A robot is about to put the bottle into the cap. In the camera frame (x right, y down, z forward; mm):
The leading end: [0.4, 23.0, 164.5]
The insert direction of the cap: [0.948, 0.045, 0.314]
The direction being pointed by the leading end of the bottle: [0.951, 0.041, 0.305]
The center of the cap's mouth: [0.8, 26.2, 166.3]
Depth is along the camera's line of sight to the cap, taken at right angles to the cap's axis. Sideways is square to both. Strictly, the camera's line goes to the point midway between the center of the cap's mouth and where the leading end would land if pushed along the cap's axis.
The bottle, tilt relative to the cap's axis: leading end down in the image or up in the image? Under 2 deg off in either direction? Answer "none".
none

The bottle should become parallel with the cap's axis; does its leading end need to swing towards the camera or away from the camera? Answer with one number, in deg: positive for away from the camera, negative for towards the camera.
1

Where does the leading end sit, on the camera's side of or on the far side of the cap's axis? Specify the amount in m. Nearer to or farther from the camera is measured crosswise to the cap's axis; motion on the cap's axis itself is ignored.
Camera's side, 0.002 m

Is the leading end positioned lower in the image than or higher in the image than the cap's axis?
Higher
